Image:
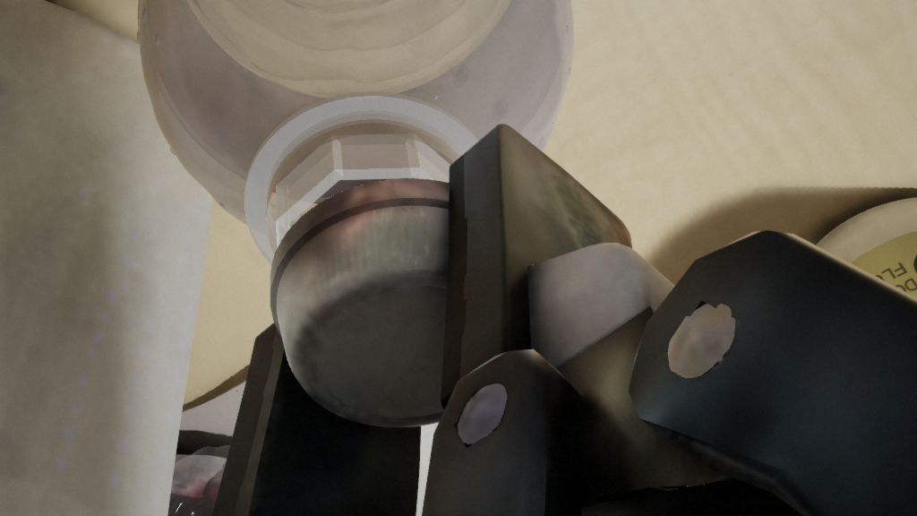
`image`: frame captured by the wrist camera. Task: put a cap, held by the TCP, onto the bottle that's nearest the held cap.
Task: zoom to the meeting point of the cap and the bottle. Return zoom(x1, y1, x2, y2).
zoom(180, 100, 580, 500)
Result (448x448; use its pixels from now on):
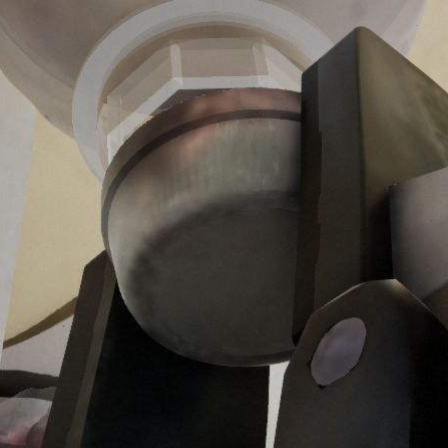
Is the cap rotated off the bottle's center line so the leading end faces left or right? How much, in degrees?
0°
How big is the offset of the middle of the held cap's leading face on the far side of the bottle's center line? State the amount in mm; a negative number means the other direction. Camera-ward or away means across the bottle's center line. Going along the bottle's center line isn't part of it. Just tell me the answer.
+0.2
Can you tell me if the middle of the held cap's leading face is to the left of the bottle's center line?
No
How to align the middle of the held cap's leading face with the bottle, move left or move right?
Left
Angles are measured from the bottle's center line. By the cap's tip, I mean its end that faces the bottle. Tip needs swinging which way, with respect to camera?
Away from the camera.
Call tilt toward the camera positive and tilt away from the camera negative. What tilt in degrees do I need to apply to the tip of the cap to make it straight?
-5°
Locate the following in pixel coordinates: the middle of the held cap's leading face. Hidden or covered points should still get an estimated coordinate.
[248, 201]
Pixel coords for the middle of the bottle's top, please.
[219, 169]
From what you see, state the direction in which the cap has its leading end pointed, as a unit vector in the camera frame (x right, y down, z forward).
[-0.12, -0.69, 0.71]
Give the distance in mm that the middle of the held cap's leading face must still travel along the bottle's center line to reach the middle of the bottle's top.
5.5 mm
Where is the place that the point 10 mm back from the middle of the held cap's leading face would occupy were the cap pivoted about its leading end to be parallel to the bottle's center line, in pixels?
[256, 269]
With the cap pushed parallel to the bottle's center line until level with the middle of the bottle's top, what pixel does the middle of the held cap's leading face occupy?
[244, 168]
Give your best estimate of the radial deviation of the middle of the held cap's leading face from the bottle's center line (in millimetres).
2.6 mm
